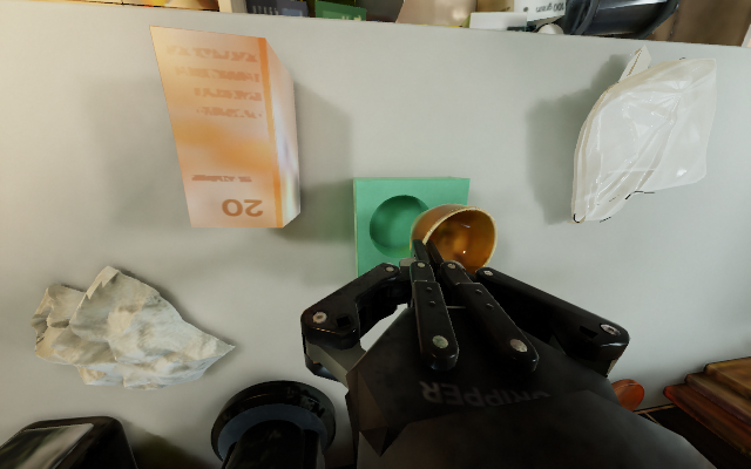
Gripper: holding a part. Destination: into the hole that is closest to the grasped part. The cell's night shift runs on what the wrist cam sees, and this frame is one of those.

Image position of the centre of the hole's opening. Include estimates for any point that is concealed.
(401, 228)
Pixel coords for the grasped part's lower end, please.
(426, 227)
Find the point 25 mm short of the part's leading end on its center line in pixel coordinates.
(441, 237)
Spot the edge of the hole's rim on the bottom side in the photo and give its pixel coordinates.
(400, 258)
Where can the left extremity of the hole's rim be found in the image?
(369, 229)
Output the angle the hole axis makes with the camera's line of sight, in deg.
21.9
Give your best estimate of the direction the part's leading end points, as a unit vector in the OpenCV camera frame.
[-0.32, -0.39, 0.86]
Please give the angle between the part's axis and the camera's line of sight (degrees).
38.8
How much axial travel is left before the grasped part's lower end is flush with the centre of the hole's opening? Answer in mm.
Can't tell exactly from this far: probably 4 to 27 mm. A closer look would help.
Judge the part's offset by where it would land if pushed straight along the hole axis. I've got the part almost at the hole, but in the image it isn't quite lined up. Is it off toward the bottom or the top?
top
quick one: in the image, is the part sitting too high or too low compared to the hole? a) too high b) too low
a
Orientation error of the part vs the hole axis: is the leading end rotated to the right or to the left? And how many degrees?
10.7° left
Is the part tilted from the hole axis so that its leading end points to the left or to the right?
left
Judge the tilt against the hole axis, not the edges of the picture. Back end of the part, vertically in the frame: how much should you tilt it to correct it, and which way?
6.0°, up
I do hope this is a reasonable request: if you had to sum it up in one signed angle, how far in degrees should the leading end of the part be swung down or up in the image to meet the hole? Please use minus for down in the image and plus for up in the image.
-6.0°
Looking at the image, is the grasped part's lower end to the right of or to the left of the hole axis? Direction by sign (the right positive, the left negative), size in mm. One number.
+23.0
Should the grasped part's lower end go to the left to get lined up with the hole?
yes
